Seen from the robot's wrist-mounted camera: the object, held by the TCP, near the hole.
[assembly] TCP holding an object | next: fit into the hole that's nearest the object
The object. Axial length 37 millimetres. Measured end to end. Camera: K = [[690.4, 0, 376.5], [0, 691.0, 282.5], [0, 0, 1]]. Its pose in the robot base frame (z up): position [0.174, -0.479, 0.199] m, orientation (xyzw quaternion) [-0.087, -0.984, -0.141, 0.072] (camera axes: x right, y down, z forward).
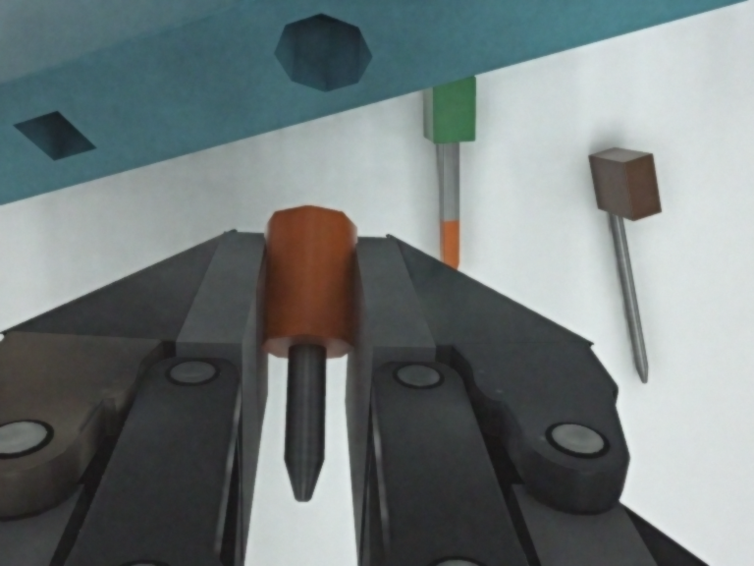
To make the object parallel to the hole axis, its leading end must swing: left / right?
Right
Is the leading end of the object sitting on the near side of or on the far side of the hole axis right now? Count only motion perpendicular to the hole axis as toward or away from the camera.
Far side
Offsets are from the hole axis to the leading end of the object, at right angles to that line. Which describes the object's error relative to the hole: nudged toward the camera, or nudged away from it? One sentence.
It's nudged away from the camera.
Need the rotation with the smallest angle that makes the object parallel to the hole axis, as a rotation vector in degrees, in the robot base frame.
[10, -1, -3]
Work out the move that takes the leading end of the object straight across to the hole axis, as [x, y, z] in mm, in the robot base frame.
[-0.5, -3.8, 3.7]
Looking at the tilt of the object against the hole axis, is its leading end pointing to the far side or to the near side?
Near side
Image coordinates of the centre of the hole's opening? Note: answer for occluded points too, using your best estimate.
x=323, y=55
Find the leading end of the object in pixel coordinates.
x=311, y=225
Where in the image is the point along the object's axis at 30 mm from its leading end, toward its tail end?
x=304, y=442
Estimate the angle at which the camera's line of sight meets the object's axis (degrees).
64°
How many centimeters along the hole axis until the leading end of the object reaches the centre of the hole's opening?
2.86 cm
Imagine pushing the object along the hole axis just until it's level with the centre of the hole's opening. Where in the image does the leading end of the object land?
x=322, y=81
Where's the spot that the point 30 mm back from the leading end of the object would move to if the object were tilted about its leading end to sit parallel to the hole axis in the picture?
x=294, y=432
